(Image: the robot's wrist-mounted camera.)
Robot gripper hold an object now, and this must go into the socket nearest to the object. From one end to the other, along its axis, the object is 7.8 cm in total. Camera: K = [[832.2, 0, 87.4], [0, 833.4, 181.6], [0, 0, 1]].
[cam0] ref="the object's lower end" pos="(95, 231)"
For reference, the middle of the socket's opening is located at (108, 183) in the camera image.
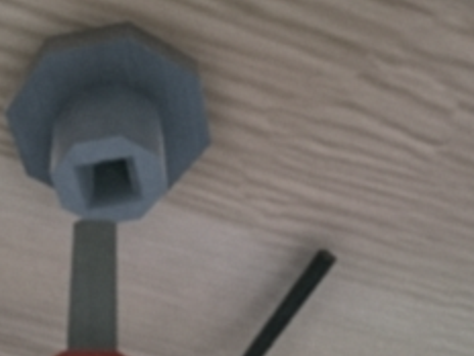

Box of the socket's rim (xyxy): [75, 157, 141, 208]
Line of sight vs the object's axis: 42.3°
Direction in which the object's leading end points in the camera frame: [0.02, -0.63, 0.78]
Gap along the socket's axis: 31.5 mm
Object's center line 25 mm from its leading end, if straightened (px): (93, 341)
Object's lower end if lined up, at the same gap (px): (108, 289)
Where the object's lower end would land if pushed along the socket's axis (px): (97, 127)
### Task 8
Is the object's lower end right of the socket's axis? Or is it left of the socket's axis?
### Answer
Left
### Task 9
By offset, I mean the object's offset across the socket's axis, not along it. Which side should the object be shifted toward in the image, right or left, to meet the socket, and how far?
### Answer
Right, 2.5 mm
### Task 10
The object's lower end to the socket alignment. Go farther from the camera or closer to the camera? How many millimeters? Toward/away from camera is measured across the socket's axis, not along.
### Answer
Farther, 14.9 mm
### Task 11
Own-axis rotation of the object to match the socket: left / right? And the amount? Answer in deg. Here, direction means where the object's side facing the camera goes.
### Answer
Left, 12.1°
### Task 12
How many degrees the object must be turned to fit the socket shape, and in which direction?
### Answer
12.1° counterclockwise
